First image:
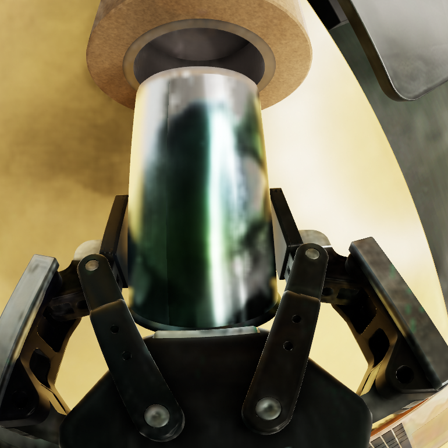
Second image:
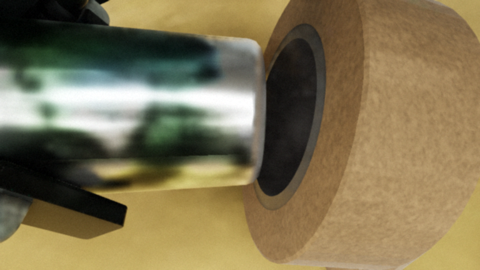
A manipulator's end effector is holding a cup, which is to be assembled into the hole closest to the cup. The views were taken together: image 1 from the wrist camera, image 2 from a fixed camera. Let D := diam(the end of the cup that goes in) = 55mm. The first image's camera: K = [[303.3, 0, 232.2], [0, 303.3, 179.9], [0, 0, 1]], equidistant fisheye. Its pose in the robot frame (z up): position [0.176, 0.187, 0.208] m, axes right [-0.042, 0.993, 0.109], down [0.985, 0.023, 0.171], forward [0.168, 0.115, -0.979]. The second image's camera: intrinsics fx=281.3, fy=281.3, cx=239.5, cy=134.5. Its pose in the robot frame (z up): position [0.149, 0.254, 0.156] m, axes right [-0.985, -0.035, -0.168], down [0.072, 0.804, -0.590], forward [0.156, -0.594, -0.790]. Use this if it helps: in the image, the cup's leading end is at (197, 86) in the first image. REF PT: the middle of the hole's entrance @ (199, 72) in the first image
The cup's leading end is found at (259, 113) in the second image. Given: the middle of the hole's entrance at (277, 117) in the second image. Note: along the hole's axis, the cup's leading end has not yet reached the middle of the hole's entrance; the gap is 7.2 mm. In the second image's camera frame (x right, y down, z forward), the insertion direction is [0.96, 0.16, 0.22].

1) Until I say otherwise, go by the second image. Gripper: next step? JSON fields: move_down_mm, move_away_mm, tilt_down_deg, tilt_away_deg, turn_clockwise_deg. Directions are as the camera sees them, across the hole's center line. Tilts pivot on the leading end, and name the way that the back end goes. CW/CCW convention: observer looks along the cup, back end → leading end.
{"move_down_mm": 0.4, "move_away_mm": -0.3, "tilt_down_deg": -9, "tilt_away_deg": -10, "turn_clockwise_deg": 0}
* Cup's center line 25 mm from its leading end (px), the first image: (198, 143)
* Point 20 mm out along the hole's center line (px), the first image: (198, 112)
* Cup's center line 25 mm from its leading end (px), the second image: (190, 112)
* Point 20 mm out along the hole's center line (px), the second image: (225, 108)
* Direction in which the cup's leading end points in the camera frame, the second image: [1.00, 0.01, 0.03]
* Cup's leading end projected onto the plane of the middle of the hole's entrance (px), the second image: (277, 116)
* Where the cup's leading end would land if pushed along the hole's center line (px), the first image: (198, 72)
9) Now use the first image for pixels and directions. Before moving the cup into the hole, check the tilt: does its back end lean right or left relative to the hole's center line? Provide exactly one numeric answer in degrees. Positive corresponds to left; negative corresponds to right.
0
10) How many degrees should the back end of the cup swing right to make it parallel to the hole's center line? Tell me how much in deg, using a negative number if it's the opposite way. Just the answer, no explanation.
0
